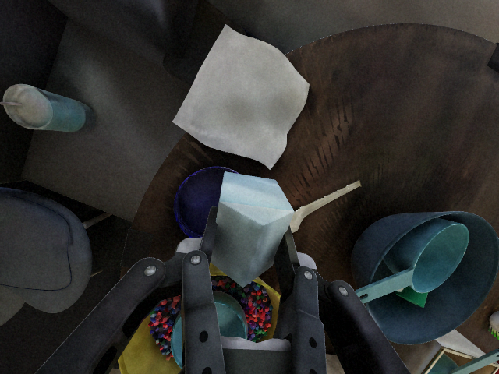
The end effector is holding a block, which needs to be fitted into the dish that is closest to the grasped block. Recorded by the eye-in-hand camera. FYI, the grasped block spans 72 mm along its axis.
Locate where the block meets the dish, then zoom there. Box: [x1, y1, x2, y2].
[140, 50, 400, 310]
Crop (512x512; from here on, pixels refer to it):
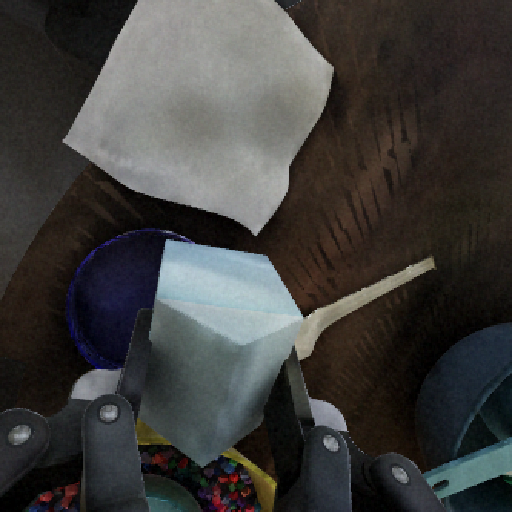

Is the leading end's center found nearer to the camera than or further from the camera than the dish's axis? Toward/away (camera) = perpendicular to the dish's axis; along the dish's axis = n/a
nearer

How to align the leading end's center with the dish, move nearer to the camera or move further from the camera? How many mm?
16 mm further

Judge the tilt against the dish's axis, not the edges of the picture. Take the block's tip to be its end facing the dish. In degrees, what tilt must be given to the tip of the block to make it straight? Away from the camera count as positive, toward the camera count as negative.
+13°
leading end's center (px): (206, 294)
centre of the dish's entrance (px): (149, 310)
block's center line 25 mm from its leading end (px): (210, 323)
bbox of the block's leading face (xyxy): [148, 237, 267, 342]
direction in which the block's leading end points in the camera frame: [-0.10, -0.43, 0.90]
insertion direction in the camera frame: [-0.13, -0.21, 0.97]
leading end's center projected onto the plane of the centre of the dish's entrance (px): (200, 279)
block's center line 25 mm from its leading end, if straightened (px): (212, 311)
